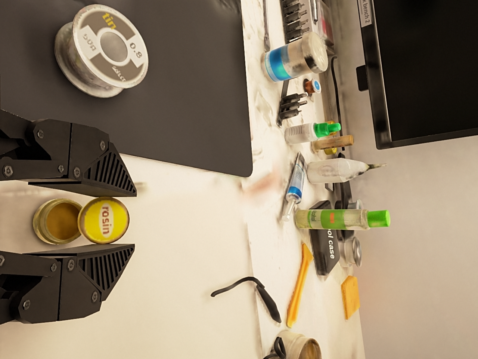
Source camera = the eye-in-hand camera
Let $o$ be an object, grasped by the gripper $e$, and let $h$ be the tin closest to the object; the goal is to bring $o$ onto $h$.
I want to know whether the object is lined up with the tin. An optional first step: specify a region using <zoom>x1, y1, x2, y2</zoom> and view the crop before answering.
<zoom>10, 160, 140, 290</zoom>
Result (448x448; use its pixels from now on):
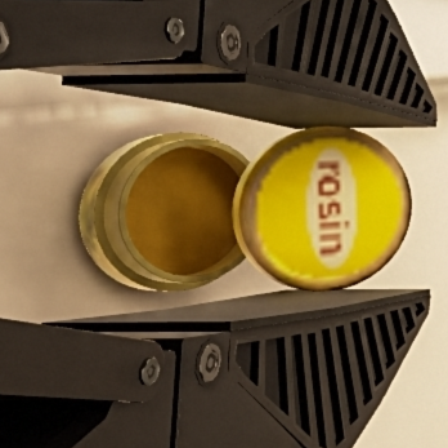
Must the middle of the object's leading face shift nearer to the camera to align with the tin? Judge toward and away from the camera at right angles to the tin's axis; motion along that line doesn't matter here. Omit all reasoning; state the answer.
Yes
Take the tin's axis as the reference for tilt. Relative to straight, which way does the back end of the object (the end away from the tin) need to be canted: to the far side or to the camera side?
Far side
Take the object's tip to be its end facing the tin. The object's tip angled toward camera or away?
away
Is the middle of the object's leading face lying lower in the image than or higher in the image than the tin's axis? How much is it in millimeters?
Lower, 0.9 mm
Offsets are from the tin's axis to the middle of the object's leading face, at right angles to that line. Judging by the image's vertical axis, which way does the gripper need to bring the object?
Up
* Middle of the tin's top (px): (197,210)
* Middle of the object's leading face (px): (320,208)
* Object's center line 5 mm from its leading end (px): (327,208)
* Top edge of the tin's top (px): (197,137)
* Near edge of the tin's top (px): (117,214)
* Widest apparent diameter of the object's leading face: 171 px
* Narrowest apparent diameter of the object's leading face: 159 px
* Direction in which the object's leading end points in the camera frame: [-0.58, 0.12, 0.81]
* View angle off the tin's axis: 24 degrees
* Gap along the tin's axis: 17.8 mm
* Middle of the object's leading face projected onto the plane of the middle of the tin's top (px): (273,210)
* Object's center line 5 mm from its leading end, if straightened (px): (334,207)
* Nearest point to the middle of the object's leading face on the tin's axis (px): (243,207)
